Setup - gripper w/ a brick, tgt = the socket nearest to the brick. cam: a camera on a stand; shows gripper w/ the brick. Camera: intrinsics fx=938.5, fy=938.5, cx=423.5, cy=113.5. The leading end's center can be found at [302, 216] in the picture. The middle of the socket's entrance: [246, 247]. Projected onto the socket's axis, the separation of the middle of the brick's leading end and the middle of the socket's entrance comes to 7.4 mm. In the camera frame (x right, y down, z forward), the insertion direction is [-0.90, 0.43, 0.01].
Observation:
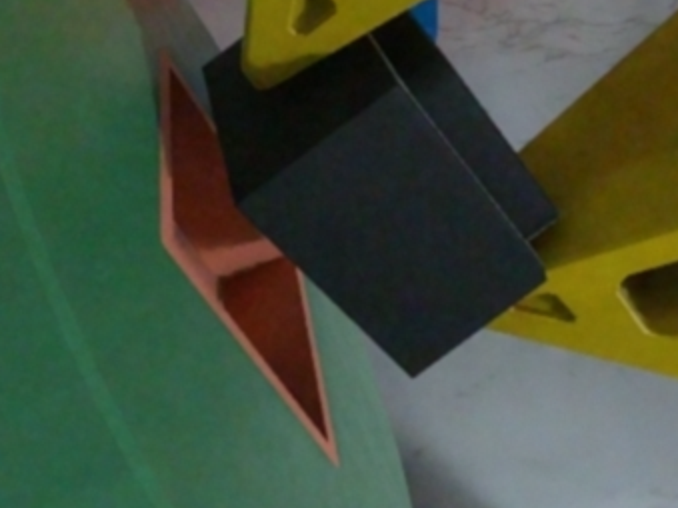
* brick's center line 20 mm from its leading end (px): [441, 112]
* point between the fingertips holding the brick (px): [322, 192]
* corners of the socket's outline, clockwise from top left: [169, 64], [293, 250], [329, 445], [172, 243]
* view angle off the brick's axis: 78.2 degrees
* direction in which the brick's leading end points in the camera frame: [-0.80, 0.60, 0.04]
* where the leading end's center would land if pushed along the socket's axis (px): [244, 244]
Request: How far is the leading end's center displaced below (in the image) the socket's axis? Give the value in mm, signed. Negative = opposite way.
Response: 0
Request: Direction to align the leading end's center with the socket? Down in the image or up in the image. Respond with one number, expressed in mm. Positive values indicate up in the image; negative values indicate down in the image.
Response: 0
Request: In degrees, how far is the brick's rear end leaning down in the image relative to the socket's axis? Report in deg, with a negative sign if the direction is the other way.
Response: -11.3
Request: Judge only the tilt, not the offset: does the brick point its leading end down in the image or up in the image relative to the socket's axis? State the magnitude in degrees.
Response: down, 11.3 degrees
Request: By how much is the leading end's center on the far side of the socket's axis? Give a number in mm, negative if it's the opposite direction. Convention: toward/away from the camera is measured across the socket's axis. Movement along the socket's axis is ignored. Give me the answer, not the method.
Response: 0
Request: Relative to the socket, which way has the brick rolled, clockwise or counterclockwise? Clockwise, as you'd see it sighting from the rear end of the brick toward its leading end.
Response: clockwise
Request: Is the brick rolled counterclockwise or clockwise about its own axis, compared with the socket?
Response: clockwise
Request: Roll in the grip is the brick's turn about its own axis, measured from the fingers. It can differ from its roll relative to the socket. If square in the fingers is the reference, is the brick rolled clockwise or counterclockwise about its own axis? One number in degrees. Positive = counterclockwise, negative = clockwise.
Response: +9.9
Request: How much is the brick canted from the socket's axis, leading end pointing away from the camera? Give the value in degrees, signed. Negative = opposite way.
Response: +2.0
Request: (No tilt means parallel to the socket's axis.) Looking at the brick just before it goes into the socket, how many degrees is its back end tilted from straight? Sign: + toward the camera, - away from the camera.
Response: +2.0°
